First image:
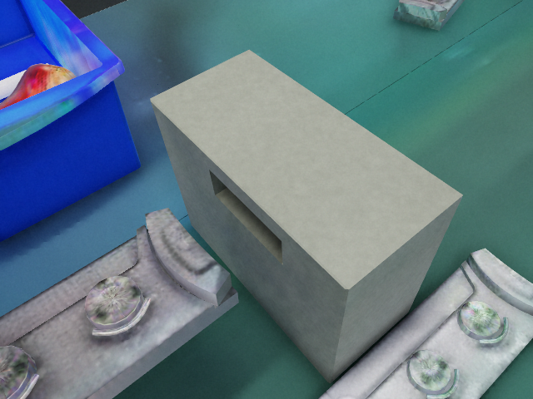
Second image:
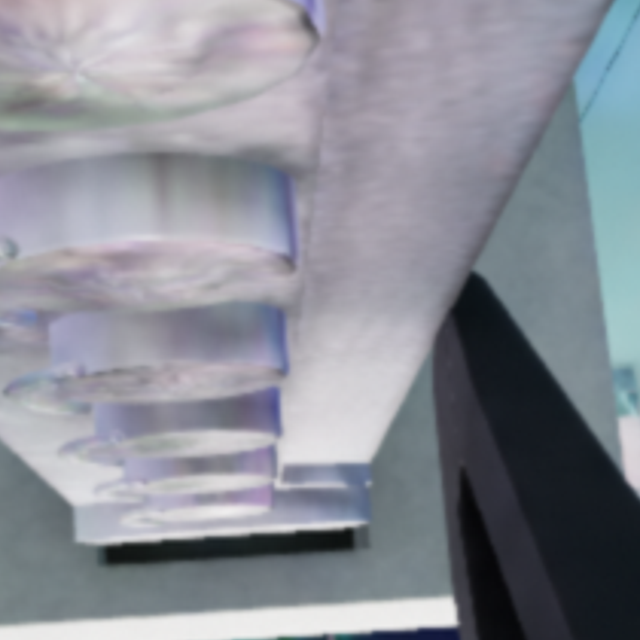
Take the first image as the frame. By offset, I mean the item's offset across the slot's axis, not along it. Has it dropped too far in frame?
Yes
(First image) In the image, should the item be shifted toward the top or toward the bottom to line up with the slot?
Toward the top
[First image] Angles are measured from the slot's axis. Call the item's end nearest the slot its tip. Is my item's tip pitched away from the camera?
Yes.
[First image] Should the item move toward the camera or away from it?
away
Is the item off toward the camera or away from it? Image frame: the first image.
toward
